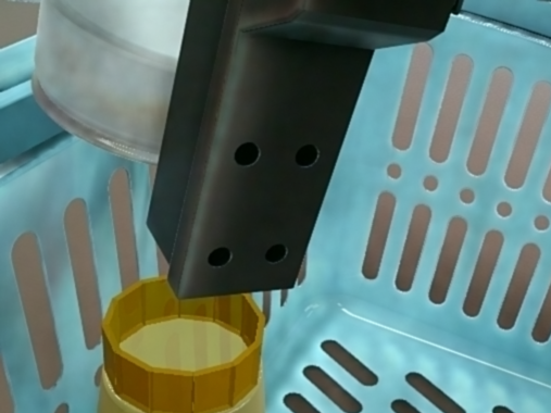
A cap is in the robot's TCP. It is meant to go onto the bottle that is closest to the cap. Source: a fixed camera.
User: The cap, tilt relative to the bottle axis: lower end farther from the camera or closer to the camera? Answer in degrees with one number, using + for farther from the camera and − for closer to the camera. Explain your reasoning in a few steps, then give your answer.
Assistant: If it were straight, the cap would be seen about 63° from end-on
It's seen about 64° from end-on
Its rear end leans 64 - 63 = 1° farther from the camera, so its lower end points closer to the camera
=> -1
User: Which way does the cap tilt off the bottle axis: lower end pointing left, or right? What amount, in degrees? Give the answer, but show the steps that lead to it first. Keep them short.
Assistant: Lower end at x=158, y=109
10 mm back along its center line: x=169, y=54
If it were straight, that would be at x=158, y=52
The difference has a component of 10.8 px right
At about 6.52 px/mm, that's 10.8 / 6.52 = 1.7 mm
Its rear end leans asin(1.7 / 10) = 10° that way, so its lower end points left
=> Left, 10°
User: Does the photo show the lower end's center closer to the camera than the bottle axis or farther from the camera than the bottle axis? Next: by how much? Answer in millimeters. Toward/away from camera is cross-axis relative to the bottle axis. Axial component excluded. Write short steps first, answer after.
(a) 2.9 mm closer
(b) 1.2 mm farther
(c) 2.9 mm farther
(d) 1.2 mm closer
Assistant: Lower end at x=158, y=109, bottle at x=186, y=320
Gap along the axis ≈ 48.6 mm
Pushed straight on, it lands at x=158, y=324
Its miss has a component of 3.9 px closer to the camera
Scale that way ≈ 3.15 px/mm
Offset = 3.9 / 3.15 = 1.2 mm
=> d
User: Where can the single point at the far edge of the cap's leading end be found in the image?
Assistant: x=160, y=62
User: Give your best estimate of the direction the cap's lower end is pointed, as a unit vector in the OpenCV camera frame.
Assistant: [-0.36, 0.75, 0.55]
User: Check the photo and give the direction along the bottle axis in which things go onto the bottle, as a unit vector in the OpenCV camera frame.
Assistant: [-0.20, 0.76, 0.62]
